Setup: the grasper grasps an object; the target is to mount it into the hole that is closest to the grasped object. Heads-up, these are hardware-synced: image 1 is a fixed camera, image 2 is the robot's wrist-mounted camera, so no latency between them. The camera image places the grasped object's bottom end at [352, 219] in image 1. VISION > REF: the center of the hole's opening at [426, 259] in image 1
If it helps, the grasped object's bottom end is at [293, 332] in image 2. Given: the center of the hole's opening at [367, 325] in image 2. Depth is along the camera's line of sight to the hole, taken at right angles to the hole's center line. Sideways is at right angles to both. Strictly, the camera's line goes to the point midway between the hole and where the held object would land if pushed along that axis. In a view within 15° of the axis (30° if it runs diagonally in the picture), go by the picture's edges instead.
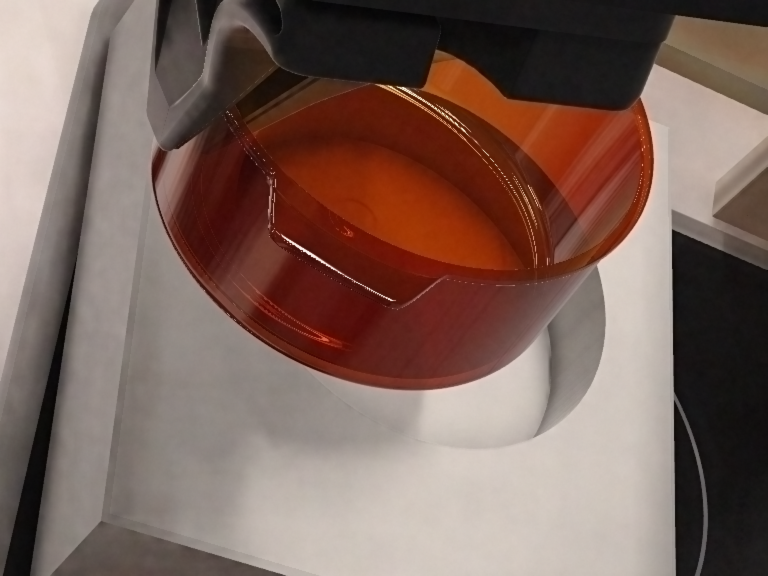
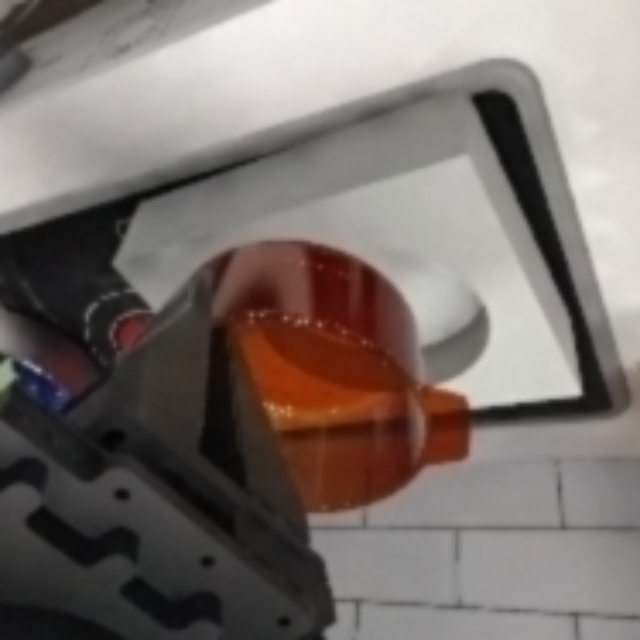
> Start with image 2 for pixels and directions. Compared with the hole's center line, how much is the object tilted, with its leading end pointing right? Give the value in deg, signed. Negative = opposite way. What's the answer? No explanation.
-2

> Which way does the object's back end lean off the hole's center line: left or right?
Right

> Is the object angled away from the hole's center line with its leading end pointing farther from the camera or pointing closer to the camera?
Farther

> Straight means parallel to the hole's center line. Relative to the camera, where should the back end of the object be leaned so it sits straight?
Away from the camera

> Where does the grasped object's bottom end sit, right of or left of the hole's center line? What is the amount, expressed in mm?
24.5 mm left

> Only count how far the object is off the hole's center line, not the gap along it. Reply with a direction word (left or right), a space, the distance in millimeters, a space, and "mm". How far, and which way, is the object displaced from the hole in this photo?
left 24.5 mm

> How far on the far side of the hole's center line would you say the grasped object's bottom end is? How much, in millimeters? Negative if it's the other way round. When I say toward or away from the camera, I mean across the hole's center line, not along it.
-15.1

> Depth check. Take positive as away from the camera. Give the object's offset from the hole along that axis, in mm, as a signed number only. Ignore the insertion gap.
-15.1
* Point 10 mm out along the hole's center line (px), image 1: [451, 233]
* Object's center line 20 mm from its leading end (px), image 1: [394, 151]
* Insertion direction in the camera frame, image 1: [-0.47, 0.48, 0.74]
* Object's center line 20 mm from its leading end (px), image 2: [286, 377]
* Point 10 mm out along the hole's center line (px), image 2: [364, 348]
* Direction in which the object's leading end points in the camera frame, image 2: [0.20, -0.57, 0.79]
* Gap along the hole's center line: 20.1 mm
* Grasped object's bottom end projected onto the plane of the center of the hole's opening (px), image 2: [302, 287]
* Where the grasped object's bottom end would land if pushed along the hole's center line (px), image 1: [304, 272]

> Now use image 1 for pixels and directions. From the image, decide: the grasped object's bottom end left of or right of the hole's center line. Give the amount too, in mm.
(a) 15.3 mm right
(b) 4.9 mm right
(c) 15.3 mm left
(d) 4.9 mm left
c

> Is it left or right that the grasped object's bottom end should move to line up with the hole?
Right
